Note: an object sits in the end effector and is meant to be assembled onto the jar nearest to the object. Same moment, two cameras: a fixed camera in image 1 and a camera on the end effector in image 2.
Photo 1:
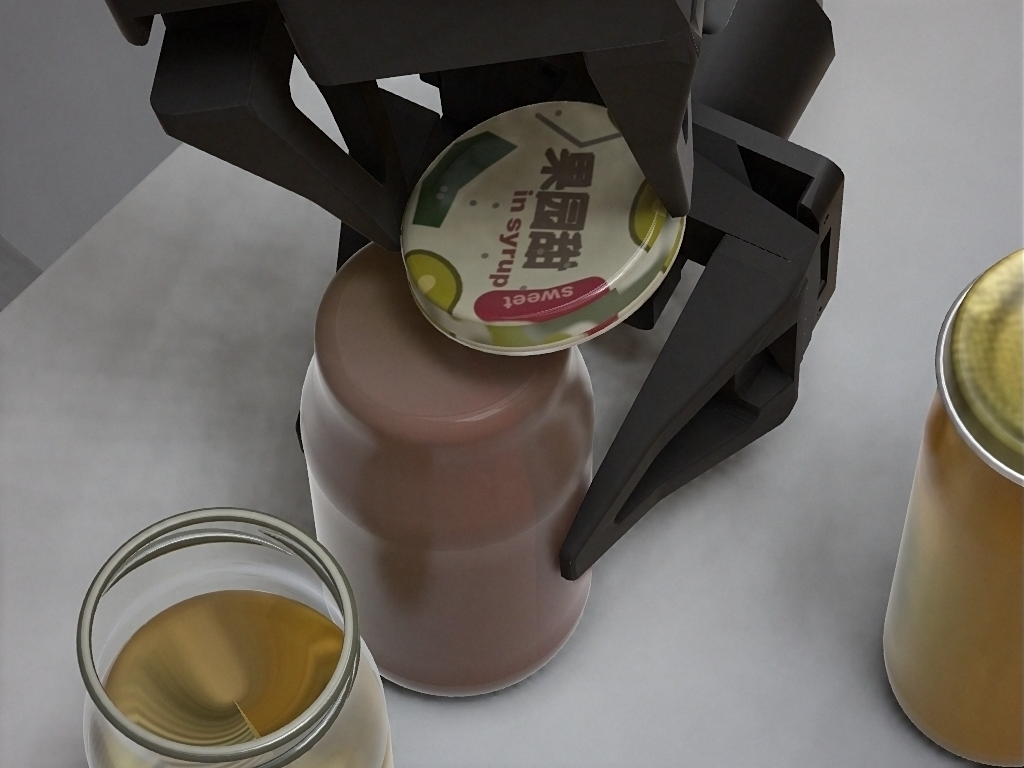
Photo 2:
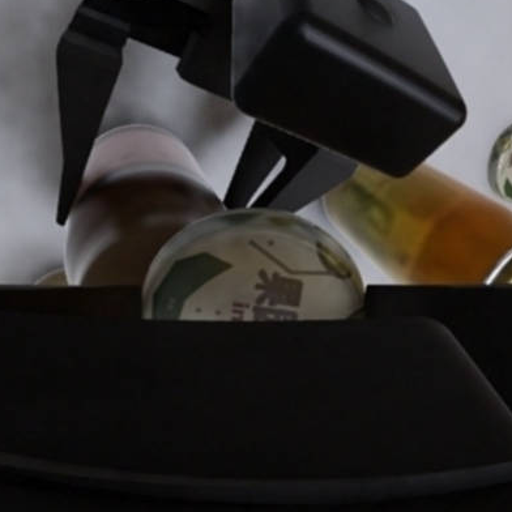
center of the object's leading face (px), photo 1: (546, 237)
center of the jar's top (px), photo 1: (442, 321)
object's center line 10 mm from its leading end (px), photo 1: (532, 207)
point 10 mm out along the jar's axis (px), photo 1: (441, 296)
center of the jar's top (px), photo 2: (167, 315)
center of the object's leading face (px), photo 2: (253, 312)
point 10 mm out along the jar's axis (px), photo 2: (172, 335)
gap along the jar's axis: 18 mm
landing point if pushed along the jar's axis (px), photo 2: (235, 278)
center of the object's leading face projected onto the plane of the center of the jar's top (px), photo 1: (546, 286)

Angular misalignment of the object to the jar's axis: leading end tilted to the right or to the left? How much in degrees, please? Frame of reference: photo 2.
14.7° right

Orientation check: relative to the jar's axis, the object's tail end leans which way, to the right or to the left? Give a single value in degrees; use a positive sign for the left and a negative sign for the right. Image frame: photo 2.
14.7

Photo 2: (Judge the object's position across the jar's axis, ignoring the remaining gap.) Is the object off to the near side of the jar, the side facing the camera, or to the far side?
near

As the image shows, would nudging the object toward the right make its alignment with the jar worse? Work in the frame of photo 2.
Yes

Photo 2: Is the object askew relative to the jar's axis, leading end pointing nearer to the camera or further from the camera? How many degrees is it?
8.5° further

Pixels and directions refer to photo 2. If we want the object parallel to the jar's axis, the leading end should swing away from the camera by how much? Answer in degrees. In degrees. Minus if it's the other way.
-8.5

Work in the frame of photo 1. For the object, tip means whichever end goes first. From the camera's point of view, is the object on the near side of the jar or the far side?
The far side.

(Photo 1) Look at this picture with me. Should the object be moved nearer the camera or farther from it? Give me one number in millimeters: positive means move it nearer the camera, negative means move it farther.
+8 mm
